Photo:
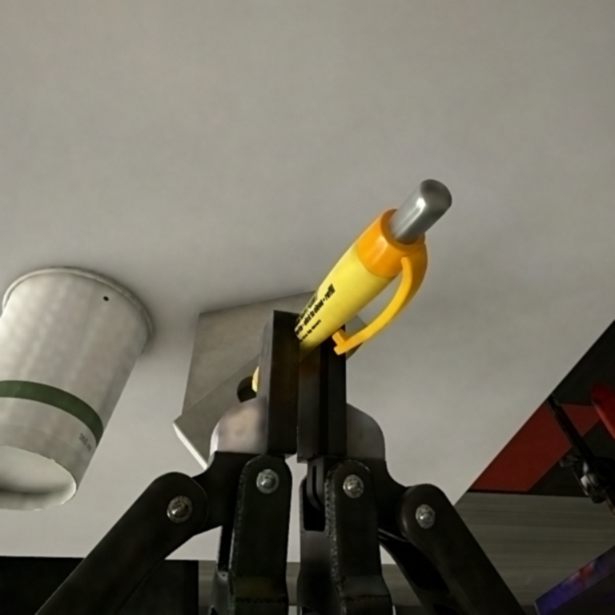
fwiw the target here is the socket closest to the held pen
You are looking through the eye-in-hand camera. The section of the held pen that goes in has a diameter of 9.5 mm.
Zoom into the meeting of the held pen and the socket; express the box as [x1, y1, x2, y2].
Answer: [210, 350, 310, 450]
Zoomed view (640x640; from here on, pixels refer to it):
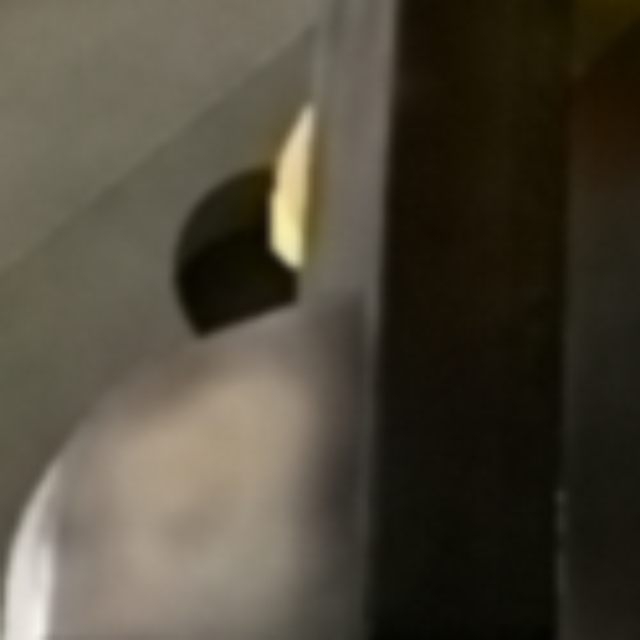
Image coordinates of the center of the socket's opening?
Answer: (280, 267)
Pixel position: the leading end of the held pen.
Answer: (304, 237)
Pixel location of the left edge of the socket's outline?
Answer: (173, 262)
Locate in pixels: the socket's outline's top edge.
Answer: (285, 165)
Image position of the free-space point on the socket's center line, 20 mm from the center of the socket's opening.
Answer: (305, 189)
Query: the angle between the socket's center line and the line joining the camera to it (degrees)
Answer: 15
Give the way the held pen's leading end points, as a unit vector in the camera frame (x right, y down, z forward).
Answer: [-0.29, 0.36, 0.89]
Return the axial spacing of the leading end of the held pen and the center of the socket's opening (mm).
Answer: 19.0
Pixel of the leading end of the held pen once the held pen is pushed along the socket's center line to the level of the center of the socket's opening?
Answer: (280, 308)
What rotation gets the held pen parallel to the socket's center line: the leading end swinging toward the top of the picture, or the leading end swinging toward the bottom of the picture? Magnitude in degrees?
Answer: Unclear from this view: probably between 27° up and 7° down. A closer look or another angle would help.
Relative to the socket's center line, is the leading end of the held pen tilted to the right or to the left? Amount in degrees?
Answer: Hard to tell from this view: somewhere between 35° left and 1° left. I'd look again from closer, or from another side.
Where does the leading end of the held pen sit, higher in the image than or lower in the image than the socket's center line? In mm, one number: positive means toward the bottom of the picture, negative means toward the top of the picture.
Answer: 2.9
